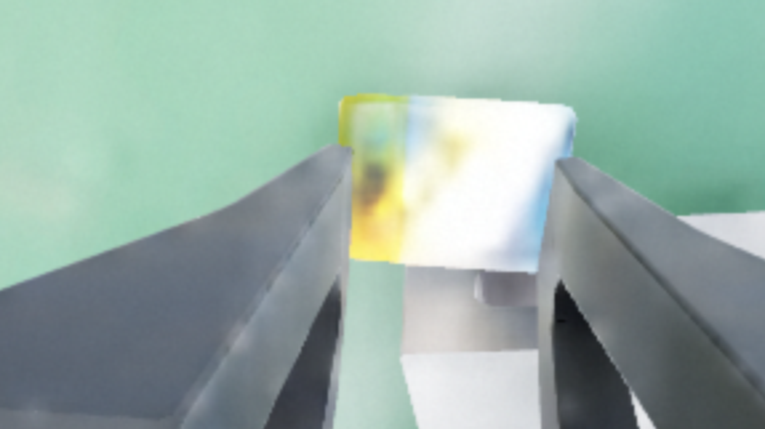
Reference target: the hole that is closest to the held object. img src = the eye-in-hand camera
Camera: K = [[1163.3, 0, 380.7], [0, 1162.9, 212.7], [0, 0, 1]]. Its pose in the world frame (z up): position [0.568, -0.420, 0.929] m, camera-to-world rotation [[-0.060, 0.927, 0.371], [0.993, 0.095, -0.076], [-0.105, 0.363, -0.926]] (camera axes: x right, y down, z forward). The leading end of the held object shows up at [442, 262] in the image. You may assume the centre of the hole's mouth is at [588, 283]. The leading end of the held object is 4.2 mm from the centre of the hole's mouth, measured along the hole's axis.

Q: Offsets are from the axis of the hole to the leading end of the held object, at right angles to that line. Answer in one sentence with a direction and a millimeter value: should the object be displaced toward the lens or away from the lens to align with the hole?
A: It should be displaced 2 mm toward the lens.
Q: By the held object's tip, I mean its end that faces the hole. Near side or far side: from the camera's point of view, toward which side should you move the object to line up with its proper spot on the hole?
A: Near side
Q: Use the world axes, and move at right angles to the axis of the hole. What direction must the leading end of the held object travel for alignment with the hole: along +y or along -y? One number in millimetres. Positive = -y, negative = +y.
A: -16
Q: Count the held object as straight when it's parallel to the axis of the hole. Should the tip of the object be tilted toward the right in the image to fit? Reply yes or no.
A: yes
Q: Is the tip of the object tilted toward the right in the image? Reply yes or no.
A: no
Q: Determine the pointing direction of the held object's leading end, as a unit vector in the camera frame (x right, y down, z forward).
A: [-0.03, 0.75, 0.66]
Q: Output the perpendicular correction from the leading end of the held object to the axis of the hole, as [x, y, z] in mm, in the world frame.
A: [-2.1, 15.8, 0.9]
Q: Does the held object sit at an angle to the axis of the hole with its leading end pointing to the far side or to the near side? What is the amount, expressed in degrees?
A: near side, 11 deg
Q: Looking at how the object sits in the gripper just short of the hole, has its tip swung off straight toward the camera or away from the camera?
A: Its tip has swung 11° toward the camera.
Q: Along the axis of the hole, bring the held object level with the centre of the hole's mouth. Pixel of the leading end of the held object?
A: [446, 283]
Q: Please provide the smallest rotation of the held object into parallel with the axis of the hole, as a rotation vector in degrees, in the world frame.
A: [3, 12, 8]
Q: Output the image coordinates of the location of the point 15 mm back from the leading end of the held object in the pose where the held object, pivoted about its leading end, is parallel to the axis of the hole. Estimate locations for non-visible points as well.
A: [427, 177]
